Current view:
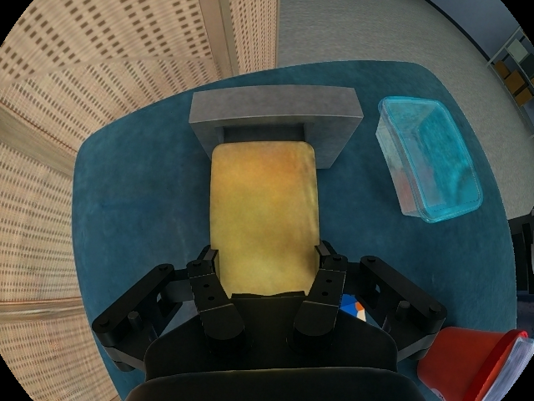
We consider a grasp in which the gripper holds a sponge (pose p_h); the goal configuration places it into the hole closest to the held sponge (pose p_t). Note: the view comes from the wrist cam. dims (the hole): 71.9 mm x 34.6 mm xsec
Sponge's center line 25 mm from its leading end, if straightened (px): (263, 181)
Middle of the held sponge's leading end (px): (262, 149)
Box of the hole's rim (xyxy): [213, 122, 314, 149]
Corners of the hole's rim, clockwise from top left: (213, 127), (314, 122), (306, 145), (222, 149)
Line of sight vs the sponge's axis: 67°
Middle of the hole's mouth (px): (264, 136)
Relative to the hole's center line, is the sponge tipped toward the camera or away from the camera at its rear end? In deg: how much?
5° away
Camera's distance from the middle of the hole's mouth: 16.5 cm
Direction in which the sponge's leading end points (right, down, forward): [-0.04, -0.99, 0.15]
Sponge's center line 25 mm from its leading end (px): (263, 182)
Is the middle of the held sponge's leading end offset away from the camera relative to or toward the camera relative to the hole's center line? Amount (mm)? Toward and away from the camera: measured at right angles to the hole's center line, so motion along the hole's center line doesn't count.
0.2 mm away
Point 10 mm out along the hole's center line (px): (265, 147)
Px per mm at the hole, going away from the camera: 0.7
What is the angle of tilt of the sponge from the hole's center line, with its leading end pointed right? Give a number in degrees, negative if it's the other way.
+1
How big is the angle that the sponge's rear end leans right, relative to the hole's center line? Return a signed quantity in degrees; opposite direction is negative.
-1
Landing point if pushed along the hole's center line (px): (261, 136)
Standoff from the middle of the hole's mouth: 11.6 mm
